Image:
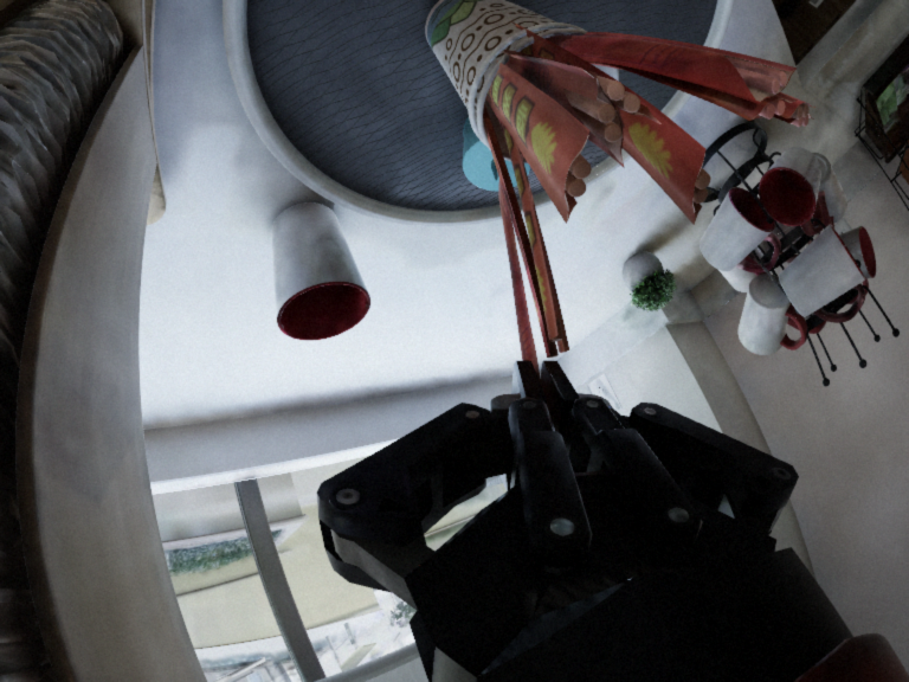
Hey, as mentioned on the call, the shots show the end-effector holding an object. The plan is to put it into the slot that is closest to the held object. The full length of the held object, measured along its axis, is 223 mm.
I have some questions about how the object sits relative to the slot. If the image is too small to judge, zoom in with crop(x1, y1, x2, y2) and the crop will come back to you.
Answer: crop(400, 120, 590, 310)
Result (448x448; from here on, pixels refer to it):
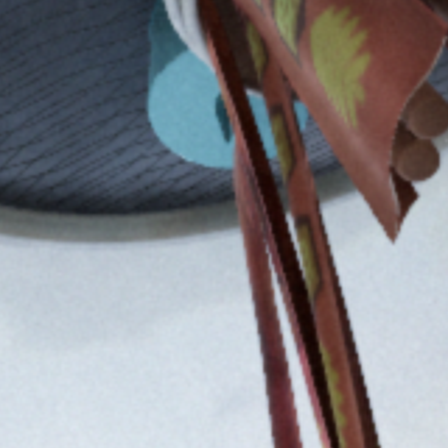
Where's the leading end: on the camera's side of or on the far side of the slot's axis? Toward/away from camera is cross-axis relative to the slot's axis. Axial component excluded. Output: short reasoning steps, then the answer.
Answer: Leading end at (234, 156), slot at (228, 108)
Gap along the axis ≈ 7.2 mm
Pushed straight in, it lands at (234, 144)
Its miss has a component of 35.5 px away from the camera
Scale that way ≈ 2.29 px/mm
Offset = 35.5 / 2.29 = 15.5 mm
So: Far side
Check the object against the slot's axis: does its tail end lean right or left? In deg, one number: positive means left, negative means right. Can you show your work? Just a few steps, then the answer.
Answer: Leading end at (234, 156)
50 mm back along its center line: (248, 226)
If it were straight, that would be at (238, 257)
The difference has a component of 10.7 px right
At about 3.32 px/mm, that's 10.7 / 3.32 = 3.2 mm
Its tail end leans asin(3.2 / 50) = 4° that way, so its leading end points left
So: -4
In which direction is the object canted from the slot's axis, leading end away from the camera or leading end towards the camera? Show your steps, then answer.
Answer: Leading end at (234, 156)
50 mm back along its center line: (248, 226)
If it were straight, that would be at (238, 257)
The difference has a component of 26.9 px towards the camera
At about 2.36 px/mm, that's 26.9 / 2.36 = 11.4 mm
Its tail end leans asin(11.4 / 50) = 13° that way, so its leading end points away from the camera
So: Away
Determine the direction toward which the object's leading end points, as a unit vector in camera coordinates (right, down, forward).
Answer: [0.01, -0.73, 0.68]
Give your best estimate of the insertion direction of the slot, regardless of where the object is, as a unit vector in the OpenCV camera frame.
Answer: [0.05, -0.87, 0.49]
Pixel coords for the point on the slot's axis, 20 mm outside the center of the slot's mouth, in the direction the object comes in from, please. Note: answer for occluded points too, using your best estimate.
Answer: (229, 144)
